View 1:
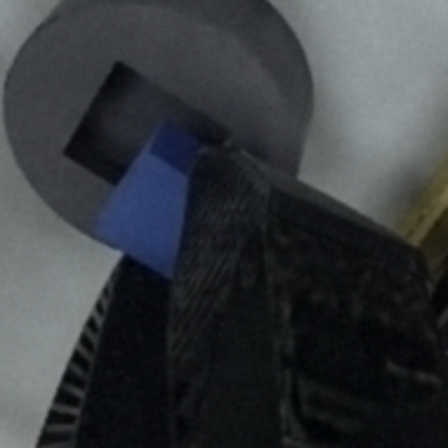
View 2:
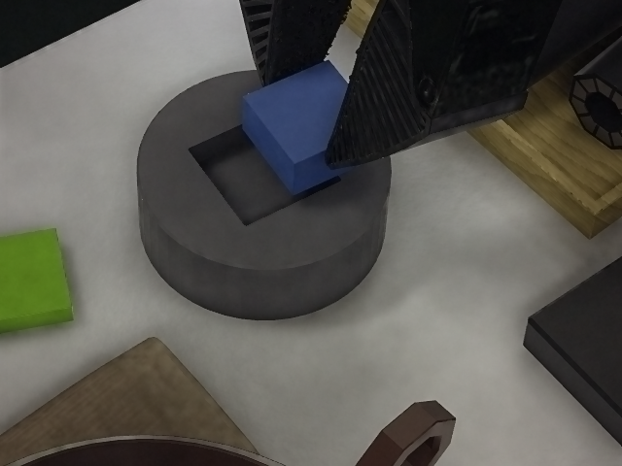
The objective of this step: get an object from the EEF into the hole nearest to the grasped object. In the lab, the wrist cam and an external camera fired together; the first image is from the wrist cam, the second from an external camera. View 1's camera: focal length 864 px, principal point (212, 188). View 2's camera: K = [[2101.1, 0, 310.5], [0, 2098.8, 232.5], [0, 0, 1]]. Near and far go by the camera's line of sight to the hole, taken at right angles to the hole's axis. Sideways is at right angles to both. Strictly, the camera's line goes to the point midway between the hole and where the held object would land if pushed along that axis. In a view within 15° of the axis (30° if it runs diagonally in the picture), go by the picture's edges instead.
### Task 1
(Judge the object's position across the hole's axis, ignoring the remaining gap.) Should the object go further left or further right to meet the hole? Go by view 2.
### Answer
left
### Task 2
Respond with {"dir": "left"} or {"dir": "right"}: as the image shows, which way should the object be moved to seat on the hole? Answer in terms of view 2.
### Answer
{"dir": "left"}
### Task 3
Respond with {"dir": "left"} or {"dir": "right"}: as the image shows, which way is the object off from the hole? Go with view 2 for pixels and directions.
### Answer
{"dir": "right"}
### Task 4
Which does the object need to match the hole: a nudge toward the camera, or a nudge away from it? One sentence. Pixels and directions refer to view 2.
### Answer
It needs a nudge toward the camera.
